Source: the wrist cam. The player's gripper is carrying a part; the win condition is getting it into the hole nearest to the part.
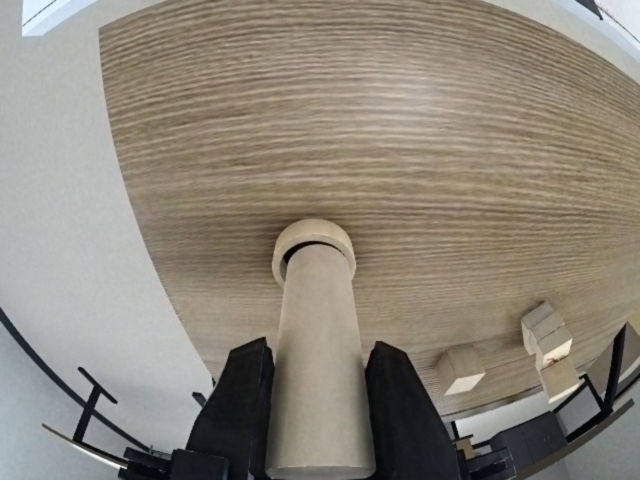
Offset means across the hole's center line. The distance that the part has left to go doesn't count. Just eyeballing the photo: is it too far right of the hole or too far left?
It's too far right.

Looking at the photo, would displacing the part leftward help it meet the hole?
Yes

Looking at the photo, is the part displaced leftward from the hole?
No

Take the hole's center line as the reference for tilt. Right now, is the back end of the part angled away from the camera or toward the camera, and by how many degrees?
Toward the camera, 2 degrees

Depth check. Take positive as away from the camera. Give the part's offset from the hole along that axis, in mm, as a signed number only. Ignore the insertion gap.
-1.9

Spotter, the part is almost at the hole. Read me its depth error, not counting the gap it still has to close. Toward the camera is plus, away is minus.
+1.9 mm

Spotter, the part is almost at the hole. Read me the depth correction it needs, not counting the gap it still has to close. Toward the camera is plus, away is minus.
-1.9 mm
